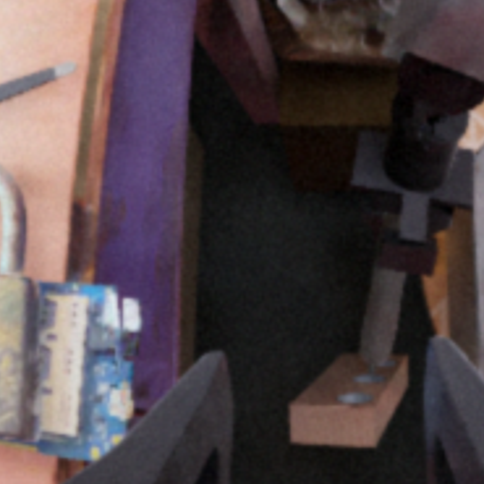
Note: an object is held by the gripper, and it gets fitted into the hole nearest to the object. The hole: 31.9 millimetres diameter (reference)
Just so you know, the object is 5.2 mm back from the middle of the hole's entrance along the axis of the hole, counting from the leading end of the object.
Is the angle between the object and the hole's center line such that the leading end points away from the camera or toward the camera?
Away

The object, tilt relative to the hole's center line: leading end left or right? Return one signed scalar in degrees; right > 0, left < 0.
-11
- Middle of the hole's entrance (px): (369, 378)
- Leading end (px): (370, 374)
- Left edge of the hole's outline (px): (353, 379)
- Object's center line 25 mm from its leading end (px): (375, 351)
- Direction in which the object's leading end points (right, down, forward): [-0.16, 0.98, 0.11]
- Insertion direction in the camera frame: [0.02, 1.00, -0.07]
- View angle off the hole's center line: 76°
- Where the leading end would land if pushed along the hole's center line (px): (370, 379)
